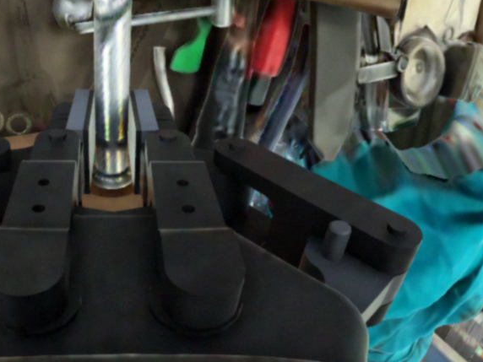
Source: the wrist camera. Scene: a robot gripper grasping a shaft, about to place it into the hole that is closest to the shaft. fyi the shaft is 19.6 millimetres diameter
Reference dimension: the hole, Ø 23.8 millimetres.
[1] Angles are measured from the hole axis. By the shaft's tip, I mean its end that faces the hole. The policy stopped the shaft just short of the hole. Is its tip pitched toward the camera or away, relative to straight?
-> Its tip is pitched away from the camera.
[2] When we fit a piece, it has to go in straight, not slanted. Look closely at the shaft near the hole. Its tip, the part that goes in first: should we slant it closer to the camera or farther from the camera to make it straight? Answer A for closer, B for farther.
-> A
